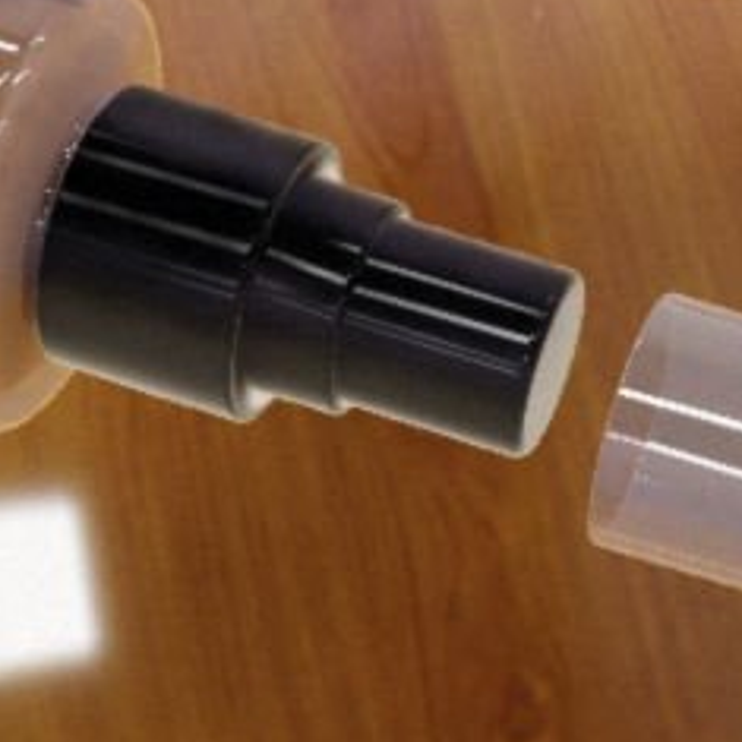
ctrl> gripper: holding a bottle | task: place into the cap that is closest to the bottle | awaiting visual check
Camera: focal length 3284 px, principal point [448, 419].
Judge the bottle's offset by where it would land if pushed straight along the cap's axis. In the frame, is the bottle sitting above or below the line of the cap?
Above
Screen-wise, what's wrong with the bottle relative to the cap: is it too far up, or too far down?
It's too far up on the screen.
